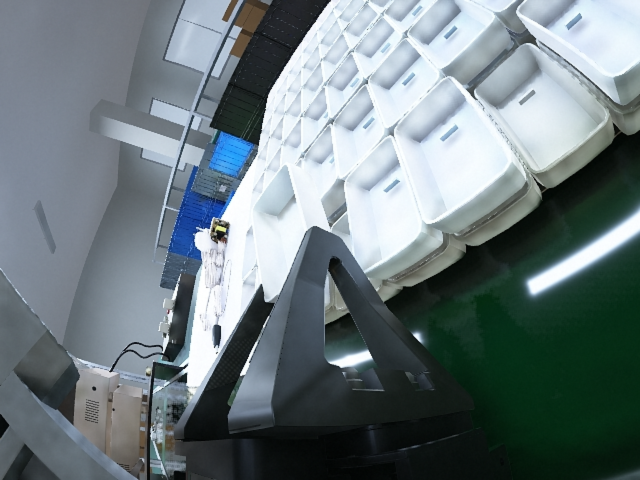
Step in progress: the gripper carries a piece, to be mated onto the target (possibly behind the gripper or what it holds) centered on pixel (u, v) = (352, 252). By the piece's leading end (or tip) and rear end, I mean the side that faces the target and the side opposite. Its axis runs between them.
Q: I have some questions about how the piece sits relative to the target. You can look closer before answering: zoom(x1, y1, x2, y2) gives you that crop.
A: zoom(250, 100, 500, 350)
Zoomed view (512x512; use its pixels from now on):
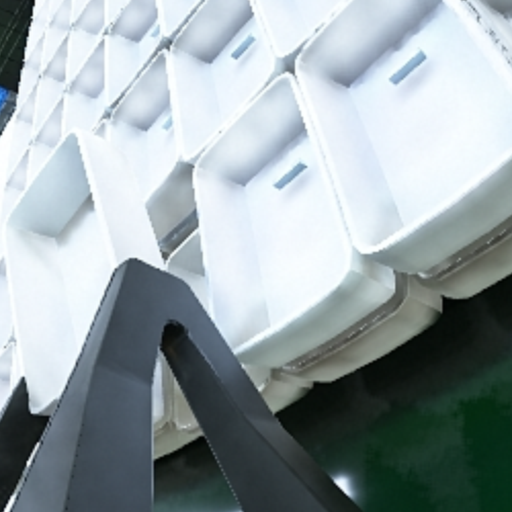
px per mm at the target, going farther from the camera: 2.1
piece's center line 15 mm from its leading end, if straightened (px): [58, 262]
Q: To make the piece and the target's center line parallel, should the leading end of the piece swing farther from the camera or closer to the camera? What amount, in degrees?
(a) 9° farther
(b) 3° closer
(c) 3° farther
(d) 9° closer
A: d
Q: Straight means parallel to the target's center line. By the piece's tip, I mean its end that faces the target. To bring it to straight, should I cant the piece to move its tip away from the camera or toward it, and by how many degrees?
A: Tip toward the camera, 9°
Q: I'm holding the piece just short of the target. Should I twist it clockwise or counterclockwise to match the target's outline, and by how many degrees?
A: Clockwise, 8 degrees.
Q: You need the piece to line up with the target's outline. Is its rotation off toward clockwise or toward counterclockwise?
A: It's off toward counterclockwise.
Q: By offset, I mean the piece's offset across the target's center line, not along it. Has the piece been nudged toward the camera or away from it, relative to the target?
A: Toward it
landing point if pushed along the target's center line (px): [219, 313]
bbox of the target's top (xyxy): [161, 186, 276, 440]
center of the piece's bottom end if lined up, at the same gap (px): [107, 279]
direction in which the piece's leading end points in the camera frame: [0.77, 0.20, 0.60]
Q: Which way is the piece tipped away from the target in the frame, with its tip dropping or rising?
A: rising
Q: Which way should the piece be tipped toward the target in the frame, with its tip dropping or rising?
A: dropping
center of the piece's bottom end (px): [115, 280]
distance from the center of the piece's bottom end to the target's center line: 4.6 mm
